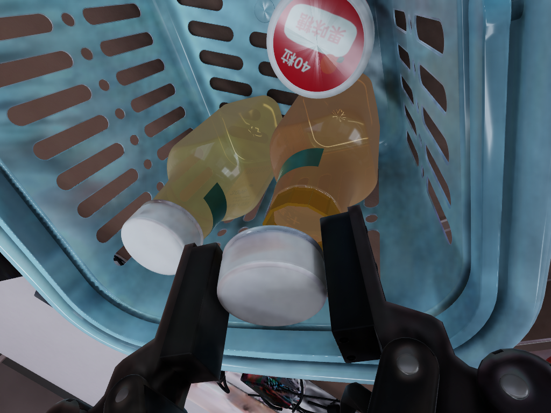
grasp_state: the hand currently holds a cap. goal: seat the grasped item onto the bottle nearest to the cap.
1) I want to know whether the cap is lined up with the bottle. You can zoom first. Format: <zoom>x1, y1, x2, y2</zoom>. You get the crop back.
<zoom>180, 140, 380, 340</zoom>
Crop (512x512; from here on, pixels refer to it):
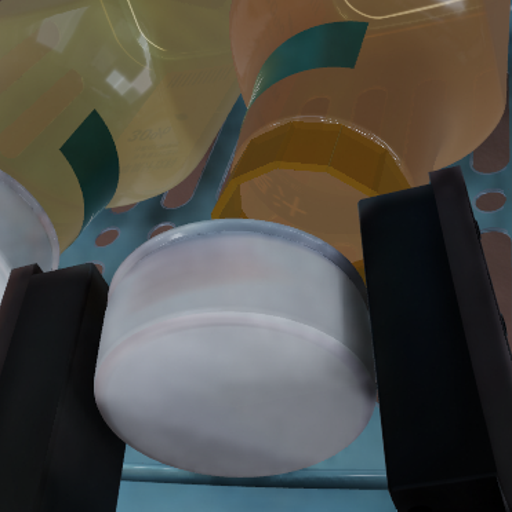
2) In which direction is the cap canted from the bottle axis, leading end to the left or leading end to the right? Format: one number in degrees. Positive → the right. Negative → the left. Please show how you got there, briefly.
Leading end at [238, 310]
10 mm back along its center line: [236, 365]
If it were straight, that would be at [219, 358]
The difference has a component of 17.9 px to the right
At about 7.11 px/mm, that's 17.9 / 7.11 = 2.5 mm
Its tail end leans asin(2.5 / 10) = 14° that way, so its leading end points to the left
So: -14
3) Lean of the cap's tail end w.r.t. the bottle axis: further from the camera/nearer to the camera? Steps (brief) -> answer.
If it were straight, the cap would be seen about 47° from end-on
It's seen about 50° from end-on
Its tail end leans 50 - 47 = 3° further from the camera, so its leading end points nearer to the camera
So: further
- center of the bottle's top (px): [305, 243]
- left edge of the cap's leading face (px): [109, 288]
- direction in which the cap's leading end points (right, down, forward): [0.03, -0.65, 0.76]
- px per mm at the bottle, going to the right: 6.0
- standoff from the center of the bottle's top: 18.4 mm
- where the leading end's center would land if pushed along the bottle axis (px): [267, 235]
